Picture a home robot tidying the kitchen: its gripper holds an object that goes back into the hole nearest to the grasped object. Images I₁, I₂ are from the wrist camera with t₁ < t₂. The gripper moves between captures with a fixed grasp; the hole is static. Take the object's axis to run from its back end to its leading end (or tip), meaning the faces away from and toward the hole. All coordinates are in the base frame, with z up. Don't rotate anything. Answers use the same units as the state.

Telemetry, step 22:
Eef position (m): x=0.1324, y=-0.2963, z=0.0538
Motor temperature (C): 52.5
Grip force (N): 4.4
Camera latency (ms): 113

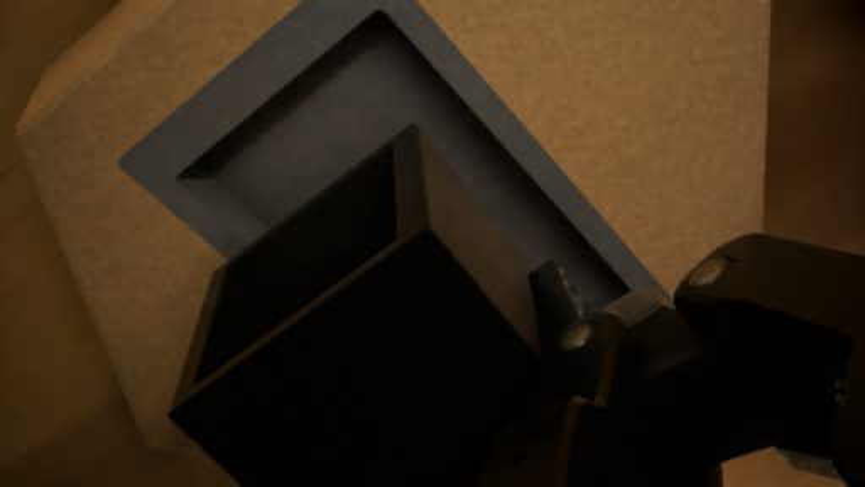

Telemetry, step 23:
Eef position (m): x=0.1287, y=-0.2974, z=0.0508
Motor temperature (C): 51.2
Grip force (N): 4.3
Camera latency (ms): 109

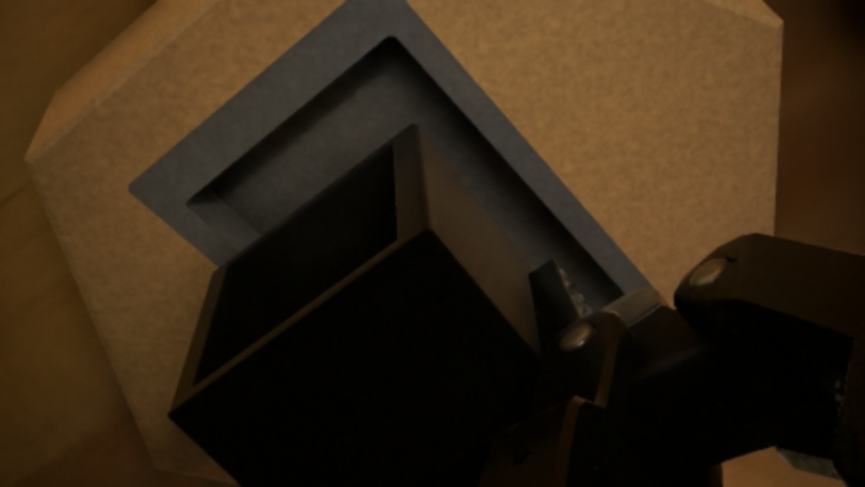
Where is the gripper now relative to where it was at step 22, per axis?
x=-0.0037, y=-0.0011, z=-0.0030

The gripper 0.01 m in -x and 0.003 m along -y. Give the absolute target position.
x=0.1187, y=-0.3004, z=0.0508

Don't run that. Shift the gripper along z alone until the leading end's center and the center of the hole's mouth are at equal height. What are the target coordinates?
x=0.1287, y=-0.2974, z=0.0337
